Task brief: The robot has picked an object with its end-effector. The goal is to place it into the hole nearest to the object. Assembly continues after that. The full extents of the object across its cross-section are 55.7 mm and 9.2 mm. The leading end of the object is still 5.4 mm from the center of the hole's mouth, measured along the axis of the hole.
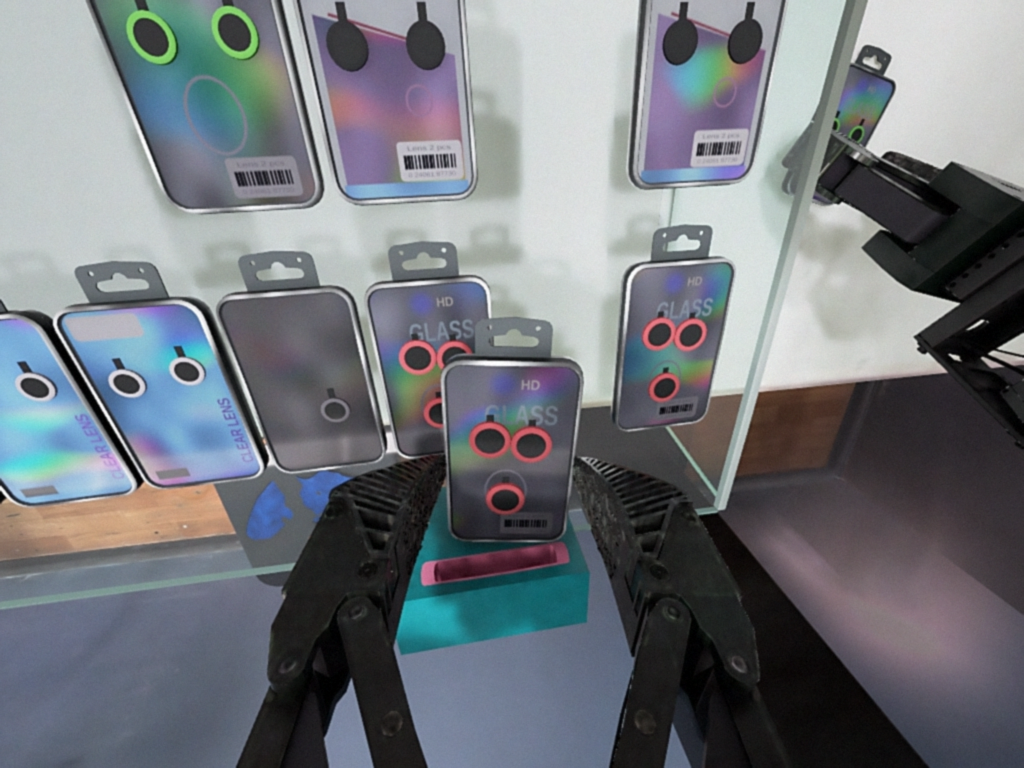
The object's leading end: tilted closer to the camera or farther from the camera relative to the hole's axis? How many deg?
closer, 1°

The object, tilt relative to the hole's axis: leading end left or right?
left

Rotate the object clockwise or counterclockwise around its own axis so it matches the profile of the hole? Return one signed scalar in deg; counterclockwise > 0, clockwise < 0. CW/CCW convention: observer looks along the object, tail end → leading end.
7

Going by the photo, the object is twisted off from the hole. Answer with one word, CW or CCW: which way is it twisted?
CW

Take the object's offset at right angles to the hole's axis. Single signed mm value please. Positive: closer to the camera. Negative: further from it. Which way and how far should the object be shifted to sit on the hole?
10.0

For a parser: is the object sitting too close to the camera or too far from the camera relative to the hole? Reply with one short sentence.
It is too far from the camera.

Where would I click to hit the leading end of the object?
(507, 536)

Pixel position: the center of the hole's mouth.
(496, 563)

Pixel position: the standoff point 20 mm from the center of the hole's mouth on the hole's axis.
(493, 531)

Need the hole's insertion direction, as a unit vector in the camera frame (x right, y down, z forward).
[0.05, 0.89, 0.46]

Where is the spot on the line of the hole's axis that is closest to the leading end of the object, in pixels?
(495, 554)

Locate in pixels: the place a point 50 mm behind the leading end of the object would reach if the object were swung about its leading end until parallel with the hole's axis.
(500, 451)

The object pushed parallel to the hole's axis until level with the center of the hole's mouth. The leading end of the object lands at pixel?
(507, 544)

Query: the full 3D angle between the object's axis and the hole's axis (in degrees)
5°
